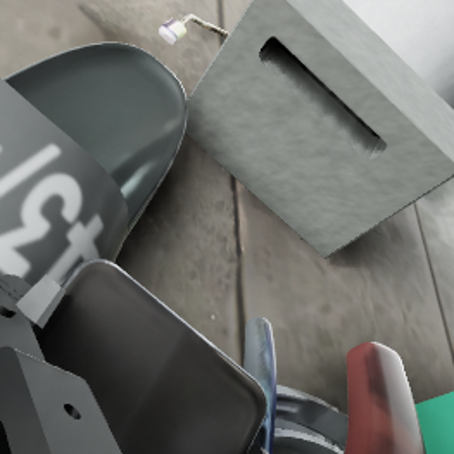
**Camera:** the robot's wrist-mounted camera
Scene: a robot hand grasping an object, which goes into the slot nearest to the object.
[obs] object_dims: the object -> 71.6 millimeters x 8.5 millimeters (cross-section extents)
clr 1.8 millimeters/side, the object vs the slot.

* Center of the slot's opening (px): (322, 101)
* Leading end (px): (185, 325)
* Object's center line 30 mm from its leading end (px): (132, 409)
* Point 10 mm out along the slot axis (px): (316, 110)
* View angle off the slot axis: 26°
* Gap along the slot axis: 151.9 mm
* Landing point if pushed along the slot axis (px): (328, 102)
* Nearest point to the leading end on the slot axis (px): (176, 321)
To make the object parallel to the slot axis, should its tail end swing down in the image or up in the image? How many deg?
Up, 10°
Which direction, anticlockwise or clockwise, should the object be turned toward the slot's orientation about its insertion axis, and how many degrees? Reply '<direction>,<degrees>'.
anticlockwise,4
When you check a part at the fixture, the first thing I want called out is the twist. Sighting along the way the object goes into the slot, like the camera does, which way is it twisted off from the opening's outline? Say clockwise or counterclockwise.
clockwise
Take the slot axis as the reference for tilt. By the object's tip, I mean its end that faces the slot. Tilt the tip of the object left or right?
Left
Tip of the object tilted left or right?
Right
